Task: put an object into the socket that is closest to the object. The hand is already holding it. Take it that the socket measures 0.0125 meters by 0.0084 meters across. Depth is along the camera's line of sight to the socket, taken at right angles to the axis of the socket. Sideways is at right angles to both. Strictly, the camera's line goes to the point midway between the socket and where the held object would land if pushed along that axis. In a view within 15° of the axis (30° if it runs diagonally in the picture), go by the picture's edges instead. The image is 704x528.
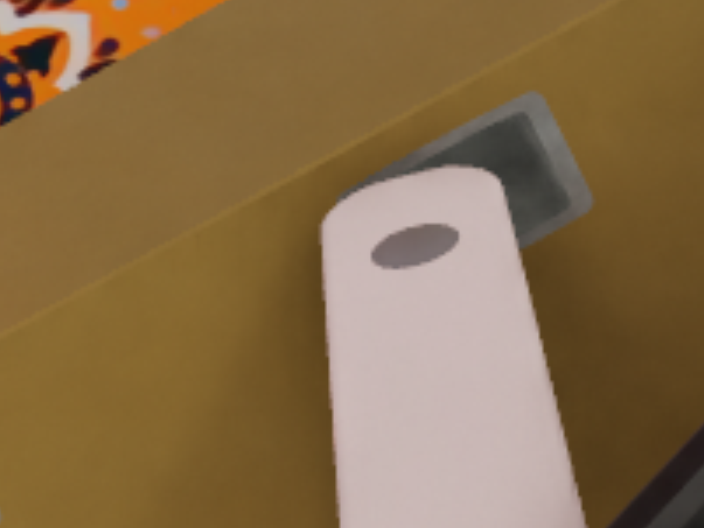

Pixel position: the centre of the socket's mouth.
(465, 202)
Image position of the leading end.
(417, 223)
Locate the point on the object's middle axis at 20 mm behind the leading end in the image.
(440, 368)
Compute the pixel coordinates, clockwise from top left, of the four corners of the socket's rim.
(355, 197), (523, 106), (574, 207), (409, 294)
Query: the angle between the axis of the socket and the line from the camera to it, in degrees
27.4
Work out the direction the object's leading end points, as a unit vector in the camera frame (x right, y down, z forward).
[0.05, -0.50, 0.87]
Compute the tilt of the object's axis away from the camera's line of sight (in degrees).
25.3
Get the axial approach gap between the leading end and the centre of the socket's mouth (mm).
1.8
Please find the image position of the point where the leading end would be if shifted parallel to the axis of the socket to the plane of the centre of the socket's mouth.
(412, 212)
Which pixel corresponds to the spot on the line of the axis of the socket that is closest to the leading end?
(471, 213)
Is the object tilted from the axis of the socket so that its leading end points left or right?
Right
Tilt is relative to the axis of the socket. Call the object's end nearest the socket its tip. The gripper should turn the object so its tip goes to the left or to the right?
So the tip goes to the left.
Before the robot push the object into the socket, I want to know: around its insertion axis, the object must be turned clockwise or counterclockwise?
Counterclockwise
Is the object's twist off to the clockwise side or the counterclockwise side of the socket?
clockwise
